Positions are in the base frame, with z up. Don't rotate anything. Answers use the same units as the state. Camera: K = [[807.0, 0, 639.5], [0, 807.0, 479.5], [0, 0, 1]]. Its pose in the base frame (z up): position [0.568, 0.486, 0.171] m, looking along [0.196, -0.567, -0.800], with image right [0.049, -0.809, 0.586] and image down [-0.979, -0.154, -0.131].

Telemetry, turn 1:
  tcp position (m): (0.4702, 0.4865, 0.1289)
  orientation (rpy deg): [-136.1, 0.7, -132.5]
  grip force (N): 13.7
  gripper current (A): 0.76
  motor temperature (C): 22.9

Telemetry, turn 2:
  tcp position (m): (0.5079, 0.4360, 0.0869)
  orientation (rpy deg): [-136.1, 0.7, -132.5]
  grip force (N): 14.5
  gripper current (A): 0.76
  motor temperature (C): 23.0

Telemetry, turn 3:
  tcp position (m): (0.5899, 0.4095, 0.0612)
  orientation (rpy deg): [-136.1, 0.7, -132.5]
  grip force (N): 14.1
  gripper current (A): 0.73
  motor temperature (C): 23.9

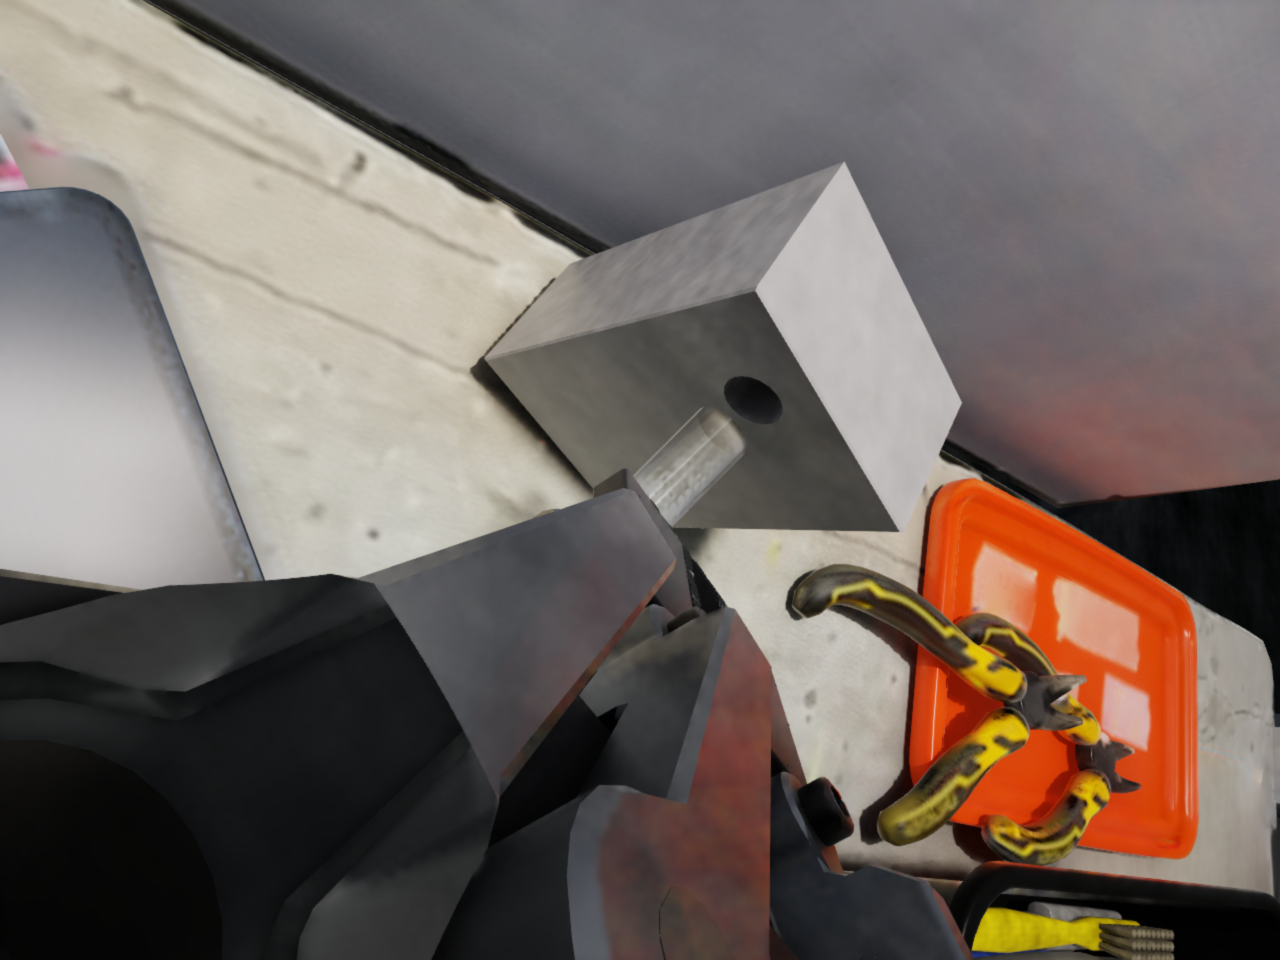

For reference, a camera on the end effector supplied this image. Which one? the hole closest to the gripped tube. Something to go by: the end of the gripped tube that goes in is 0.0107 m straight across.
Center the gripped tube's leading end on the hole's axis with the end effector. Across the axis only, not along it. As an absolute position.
(0.5890, 0.4081, 0.0616)
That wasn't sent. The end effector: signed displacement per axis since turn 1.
(0.1197, -0.0770, -0.0677)
